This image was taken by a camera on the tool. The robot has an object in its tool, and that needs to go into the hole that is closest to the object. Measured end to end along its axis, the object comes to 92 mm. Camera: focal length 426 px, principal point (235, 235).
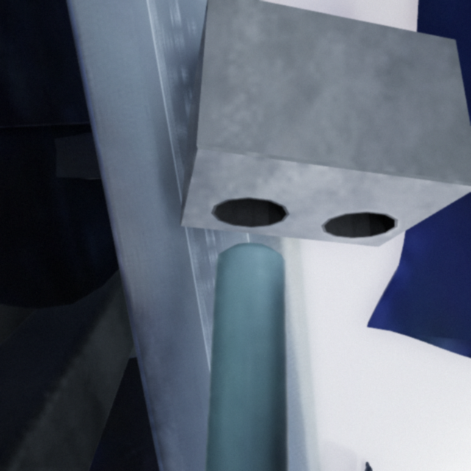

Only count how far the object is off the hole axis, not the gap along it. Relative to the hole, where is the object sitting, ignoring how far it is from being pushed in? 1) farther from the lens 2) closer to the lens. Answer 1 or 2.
2
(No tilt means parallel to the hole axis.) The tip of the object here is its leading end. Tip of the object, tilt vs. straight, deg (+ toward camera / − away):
-4.2°
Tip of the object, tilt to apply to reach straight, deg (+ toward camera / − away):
4.2°
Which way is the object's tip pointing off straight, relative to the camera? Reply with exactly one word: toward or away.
away
